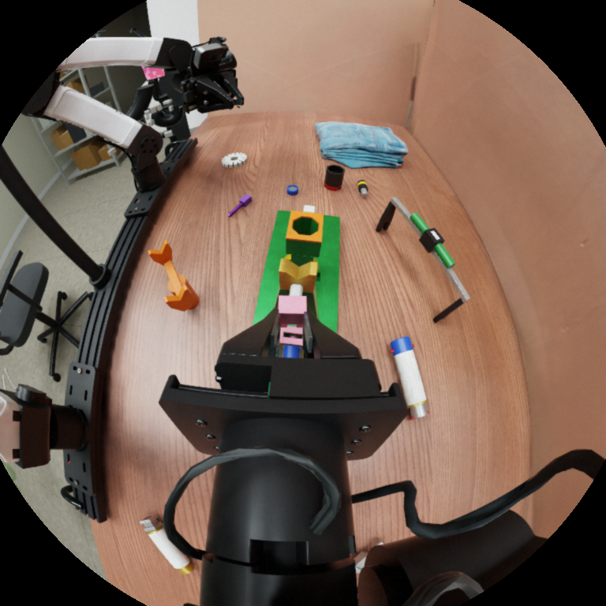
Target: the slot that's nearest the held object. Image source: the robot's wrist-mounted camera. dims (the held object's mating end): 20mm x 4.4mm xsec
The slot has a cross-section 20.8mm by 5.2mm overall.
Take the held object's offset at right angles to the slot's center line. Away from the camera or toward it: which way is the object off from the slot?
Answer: toward
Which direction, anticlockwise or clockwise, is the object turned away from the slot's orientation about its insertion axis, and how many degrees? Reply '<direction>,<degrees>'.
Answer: anticlockwise,6
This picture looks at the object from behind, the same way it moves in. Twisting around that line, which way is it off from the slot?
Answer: Counterclockwise.
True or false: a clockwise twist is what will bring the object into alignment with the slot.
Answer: True
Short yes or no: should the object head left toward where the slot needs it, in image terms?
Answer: No
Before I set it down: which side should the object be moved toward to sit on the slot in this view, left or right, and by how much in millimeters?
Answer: Right, 2 millimeters
